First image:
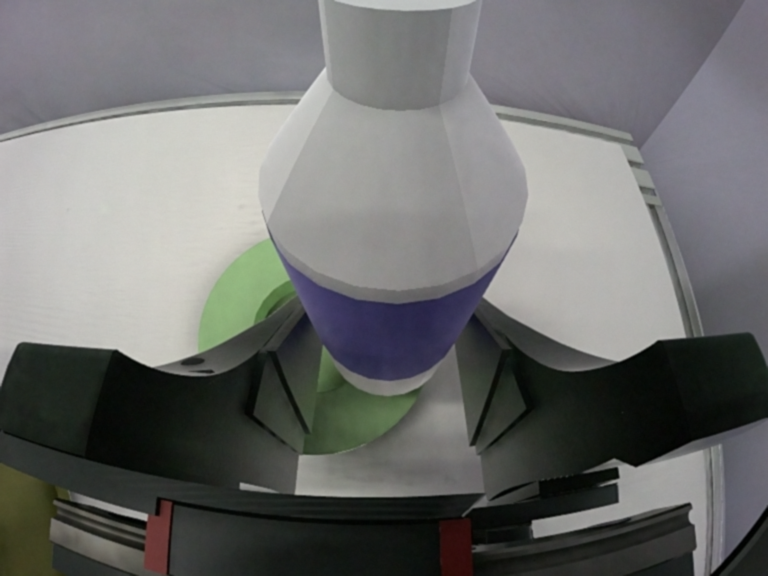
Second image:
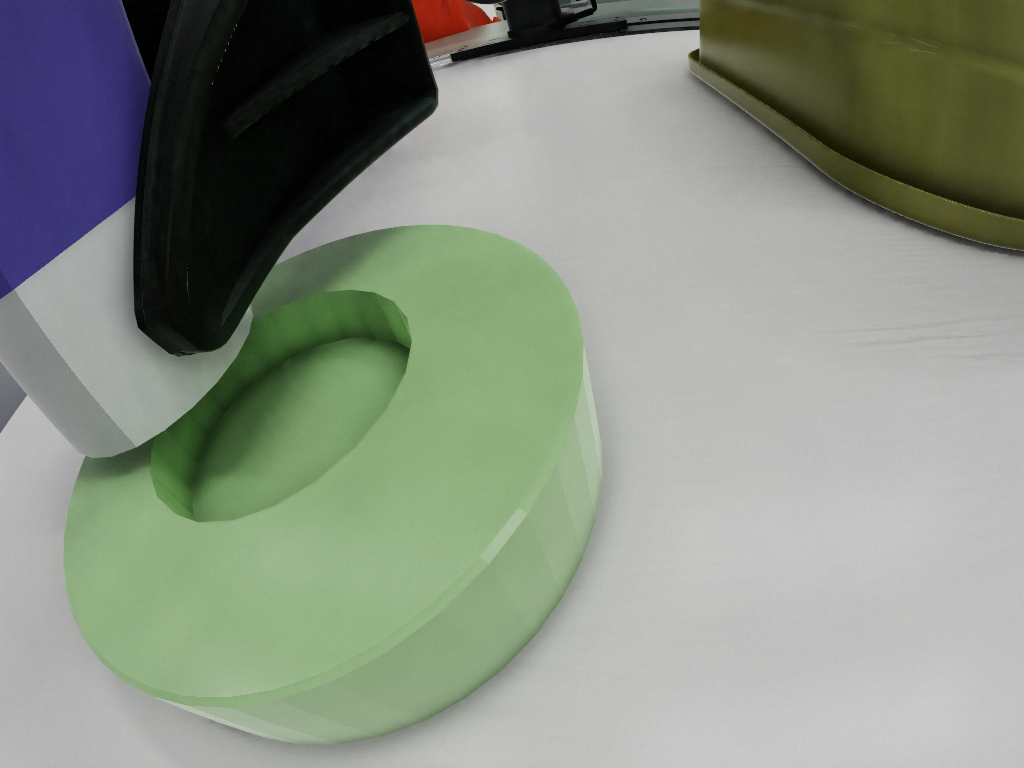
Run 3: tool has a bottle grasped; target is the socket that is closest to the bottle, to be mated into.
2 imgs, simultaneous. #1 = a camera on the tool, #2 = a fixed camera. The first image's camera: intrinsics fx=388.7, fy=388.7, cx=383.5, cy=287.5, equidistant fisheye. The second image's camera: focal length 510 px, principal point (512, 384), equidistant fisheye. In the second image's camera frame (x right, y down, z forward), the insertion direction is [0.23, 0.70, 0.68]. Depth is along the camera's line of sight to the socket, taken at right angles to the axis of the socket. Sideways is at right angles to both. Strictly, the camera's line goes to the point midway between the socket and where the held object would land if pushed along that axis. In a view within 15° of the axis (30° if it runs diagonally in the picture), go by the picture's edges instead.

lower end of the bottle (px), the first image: (387, 337)
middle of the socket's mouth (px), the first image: (312, 330)
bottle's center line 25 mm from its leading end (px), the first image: (388, 317)
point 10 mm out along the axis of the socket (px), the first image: (310, 323)
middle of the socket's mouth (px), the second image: (267, 386)
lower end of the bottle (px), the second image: (154, 363)
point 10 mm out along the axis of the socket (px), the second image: (237, 344)
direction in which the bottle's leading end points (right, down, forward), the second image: [0.16, 0.70, 0.70]
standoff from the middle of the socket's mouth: 6.1 mm
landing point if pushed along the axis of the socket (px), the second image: (170, 384)
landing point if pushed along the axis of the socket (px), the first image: (386, 341)
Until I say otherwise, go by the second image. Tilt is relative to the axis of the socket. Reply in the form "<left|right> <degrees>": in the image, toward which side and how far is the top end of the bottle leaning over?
right 2
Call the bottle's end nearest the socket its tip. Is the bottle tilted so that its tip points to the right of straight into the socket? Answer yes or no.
no
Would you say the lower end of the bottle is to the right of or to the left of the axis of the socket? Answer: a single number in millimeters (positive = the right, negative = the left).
-14.8
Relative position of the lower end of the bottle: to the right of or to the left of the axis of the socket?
left
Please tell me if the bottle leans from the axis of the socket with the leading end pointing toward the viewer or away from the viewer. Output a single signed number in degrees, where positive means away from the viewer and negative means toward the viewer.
+4
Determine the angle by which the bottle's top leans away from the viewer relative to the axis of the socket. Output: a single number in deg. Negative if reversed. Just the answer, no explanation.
-4
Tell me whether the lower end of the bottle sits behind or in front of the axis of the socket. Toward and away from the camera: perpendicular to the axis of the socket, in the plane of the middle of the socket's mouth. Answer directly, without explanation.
behind
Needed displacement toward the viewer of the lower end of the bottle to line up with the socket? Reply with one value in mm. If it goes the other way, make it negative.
+28.9
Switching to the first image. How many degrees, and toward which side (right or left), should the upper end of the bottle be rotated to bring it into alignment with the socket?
4° to the right
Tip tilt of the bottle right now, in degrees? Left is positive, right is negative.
-4°
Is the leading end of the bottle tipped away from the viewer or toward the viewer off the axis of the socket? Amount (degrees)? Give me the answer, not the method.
0°
